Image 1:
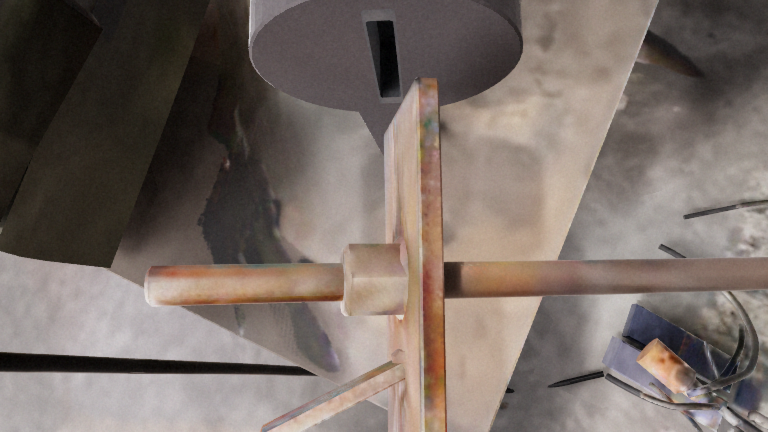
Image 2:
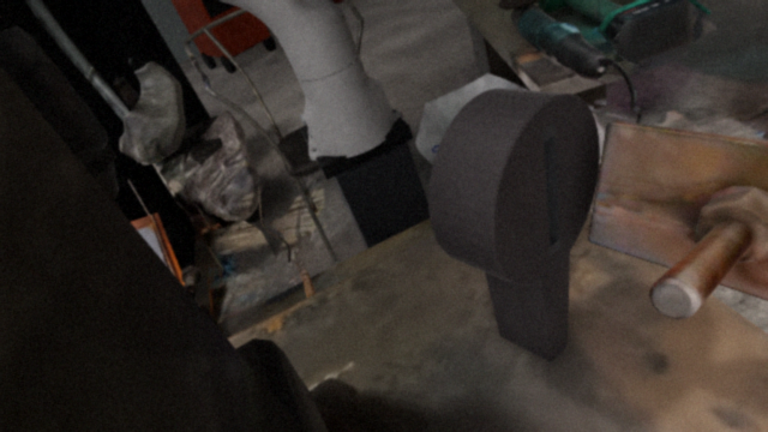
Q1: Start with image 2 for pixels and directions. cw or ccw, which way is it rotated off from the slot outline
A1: cw
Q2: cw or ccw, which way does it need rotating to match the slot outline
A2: ccw
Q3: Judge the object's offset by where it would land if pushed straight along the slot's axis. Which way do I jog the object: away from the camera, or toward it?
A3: toward
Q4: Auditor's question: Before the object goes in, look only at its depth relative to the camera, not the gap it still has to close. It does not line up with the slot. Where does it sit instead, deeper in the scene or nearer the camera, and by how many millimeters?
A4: Deeper in the scene, 2 mm
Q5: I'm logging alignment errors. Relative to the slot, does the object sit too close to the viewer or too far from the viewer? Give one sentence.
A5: It sits too far from the viewer.
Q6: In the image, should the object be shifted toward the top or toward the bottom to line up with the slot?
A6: Toward the bottom
